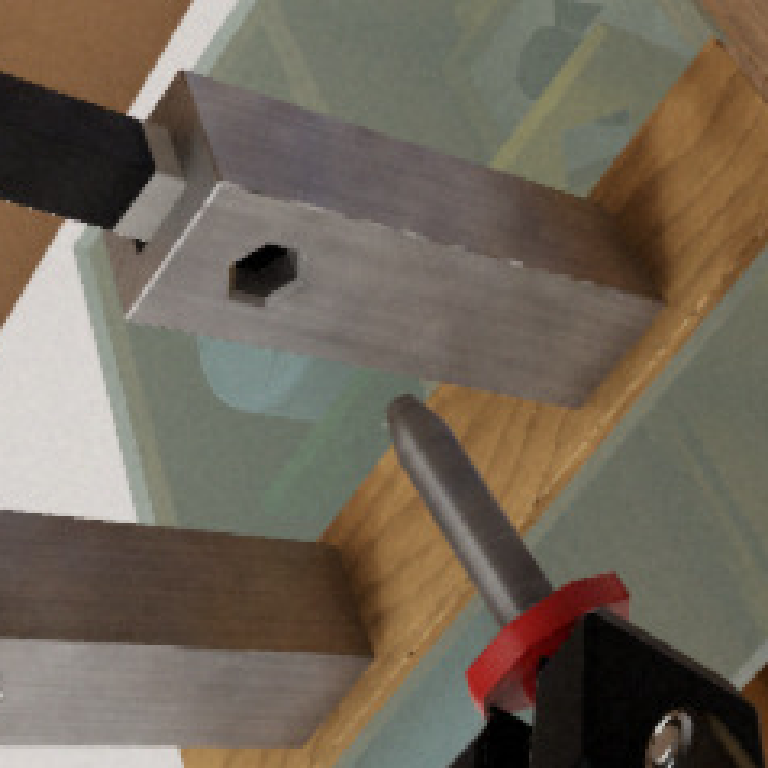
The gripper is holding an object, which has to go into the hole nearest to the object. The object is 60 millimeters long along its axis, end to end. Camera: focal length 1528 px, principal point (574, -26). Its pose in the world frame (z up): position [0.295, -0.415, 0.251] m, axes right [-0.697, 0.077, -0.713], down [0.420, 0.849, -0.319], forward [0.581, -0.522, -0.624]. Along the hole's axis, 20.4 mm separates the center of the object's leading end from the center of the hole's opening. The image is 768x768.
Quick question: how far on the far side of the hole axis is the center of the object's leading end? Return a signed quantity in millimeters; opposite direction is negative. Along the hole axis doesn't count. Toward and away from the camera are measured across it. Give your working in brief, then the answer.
Leading end at (398, 402), hole at (267, 275)
Gap along the axis ≈ 20.4 mm
Pushed straight in, it lands at (340, 265)
Its miss has a component of 19.4 px away from the camera
Scale that way ≈ 6.2 px/mm
Offset = 19.4 / 6.2 = 3.1 mm
Final answer: 3.1

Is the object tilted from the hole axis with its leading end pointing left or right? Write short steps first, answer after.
Leading end at (398, 402)
20 mm back along its center line: (501, 567)
If it were straight, that would be at (467, 566)
The difference has a component of 32.5 px right
At about 10.97 px/mm, that's 32.5 / 10.97 = 3.0 mm
Its tail end leans asin(3.0 / 20) = 9° that way, so its leading end points left
Final answer: left

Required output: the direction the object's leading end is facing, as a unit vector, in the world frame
[0.45, -0.86, 0.24]

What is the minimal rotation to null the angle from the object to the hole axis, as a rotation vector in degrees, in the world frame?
[12, 7, 1]

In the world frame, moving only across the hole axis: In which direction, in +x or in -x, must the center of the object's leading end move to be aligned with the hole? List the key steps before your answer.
Move right ≈ -7.7 mm, along [-0.65, -0.35, -0.68]
Move away from the camera ≈ -3.1 mm, along [0.59, 0.32, -0.74]
x: -7.7 × -0.65 + -3.1 × 0.59 = 3.2 mm
Final answer: +x

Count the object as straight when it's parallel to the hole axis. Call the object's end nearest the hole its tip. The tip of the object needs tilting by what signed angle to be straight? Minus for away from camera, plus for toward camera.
-11°
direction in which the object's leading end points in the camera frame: [-0.55, -0.62, 0.56]
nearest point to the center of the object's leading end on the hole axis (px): (319, 417)
